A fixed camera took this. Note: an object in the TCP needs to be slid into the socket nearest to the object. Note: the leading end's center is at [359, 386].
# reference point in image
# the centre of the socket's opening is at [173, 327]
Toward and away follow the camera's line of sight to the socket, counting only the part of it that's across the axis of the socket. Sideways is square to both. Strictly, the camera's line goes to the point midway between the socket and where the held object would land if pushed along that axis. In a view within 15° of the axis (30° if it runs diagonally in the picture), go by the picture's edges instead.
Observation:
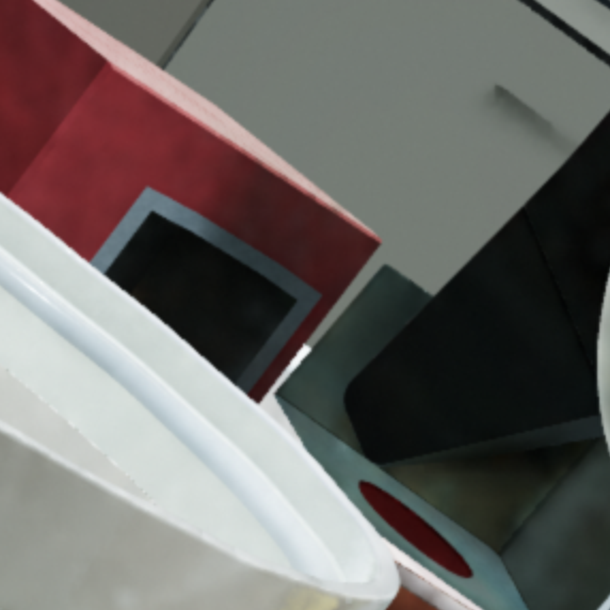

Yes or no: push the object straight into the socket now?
No. Swing the object's rear end 4 degrees down in the image and 7 degrees toward the camera, pivoting on its leading end. Roll it 14 degrees counterclockwise, as seen from its rear end. Shift the object 9.5 mm down in the image and 5.7 mm away from the camera. Then guide it straight in.
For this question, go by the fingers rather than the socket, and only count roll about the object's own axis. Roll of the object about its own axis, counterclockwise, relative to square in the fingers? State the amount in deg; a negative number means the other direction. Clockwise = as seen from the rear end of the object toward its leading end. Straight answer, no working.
-14
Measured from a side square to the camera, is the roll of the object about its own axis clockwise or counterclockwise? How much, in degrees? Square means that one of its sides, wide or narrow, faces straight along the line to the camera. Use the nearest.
11 degrees clockwise
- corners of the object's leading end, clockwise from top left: [380, 259], [445, 382], [339, 506], [270, 389]
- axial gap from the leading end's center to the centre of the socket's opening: 31.3 mm
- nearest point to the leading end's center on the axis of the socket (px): [329, 459]
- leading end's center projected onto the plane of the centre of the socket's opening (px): [201, 254]
